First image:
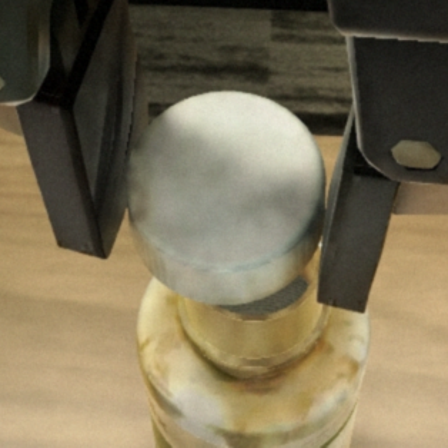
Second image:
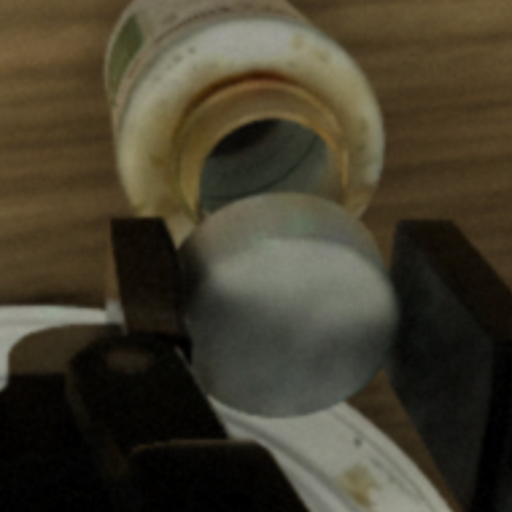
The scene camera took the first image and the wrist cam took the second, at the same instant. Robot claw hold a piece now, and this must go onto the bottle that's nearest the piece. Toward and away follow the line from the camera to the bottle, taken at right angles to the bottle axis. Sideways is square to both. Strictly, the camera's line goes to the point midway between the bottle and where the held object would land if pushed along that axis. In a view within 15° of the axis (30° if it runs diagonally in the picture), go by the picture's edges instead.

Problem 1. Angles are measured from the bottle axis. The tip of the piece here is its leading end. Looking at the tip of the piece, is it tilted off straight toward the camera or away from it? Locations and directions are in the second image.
Toward
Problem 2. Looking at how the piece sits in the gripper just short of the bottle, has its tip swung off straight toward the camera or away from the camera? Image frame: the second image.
Its tip has swung 11° toward the camera.
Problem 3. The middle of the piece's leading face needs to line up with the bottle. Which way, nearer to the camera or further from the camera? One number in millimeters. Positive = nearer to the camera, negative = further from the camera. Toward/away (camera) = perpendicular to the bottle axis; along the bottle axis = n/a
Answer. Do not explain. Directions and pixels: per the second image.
+5
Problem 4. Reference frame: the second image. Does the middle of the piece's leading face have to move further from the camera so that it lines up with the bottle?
no
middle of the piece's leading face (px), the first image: (227, 212)
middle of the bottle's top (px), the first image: (254, 259)
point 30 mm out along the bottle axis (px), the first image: (255, 144)
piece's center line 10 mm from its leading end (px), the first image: (226, 182)
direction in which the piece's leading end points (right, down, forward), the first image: [-0.06, 0.50, 0.87]
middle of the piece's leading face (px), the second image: (272, 285)
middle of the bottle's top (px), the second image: (270, 187)
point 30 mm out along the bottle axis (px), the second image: (306, 253)
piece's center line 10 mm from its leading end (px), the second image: (287, 327)
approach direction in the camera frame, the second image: [0.03, -0.31, 0.95]
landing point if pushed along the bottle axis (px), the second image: (249, 233)
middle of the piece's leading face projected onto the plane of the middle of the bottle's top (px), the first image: (230, 293)
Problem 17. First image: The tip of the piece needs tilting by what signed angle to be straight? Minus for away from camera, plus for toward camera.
+11°
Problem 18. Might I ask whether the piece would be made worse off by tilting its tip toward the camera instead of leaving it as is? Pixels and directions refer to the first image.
No
